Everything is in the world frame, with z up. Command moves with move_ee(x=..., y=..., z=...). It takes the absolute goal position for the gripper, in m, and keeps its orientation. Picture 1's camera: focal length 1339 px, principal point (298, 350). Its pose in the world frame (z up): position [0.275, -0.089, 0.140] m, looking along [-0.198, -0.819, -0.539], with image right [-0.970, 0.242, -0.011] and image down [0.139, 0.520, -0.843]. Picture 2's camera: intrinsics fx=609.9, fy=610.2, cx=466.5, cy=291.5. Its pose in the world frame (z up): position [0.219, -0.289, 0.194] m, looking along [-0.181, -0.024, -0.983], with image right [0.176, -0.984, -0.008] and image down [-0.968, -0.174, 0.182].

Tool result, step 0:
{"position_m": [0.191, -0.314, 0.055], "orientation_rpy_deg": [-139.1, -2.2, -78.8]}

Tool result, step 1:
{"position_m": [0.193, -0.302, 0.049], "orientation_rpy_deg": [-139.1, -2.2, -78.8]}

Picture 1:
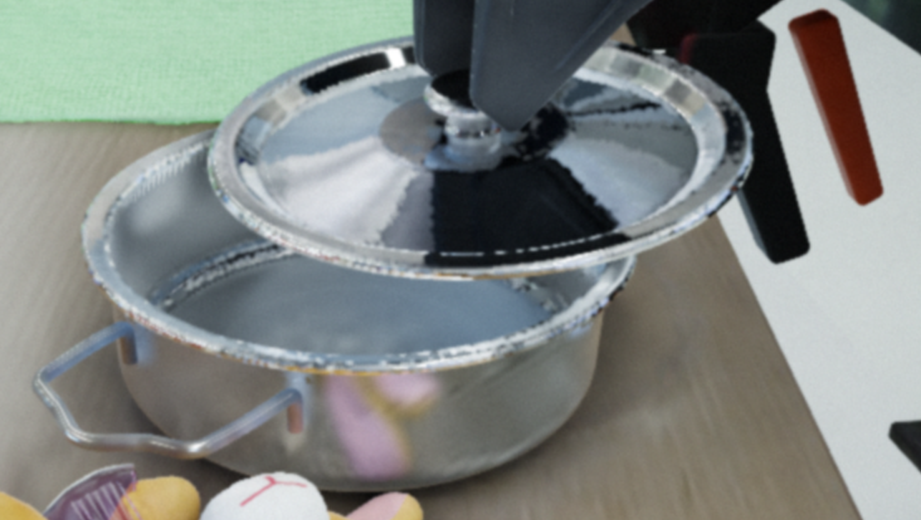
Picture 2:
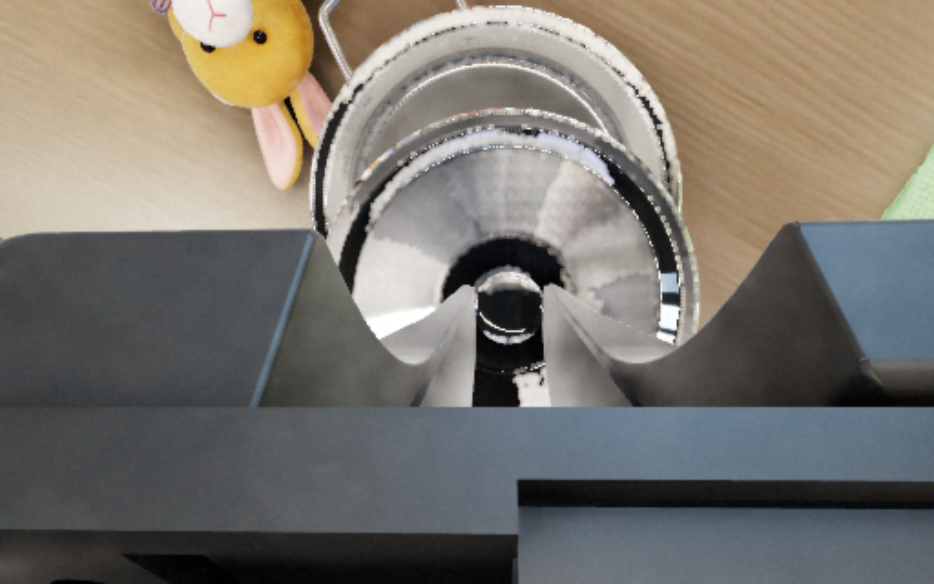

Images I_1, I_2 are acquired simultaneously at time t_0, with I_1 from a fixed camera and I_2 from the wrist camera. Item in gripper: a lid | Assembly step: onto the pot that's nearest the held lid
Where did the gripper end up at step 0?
[0.191, -0.314, 0.055]

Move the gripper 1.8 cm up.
move_ee(x=0.193, y=-0.302, z=0.067)
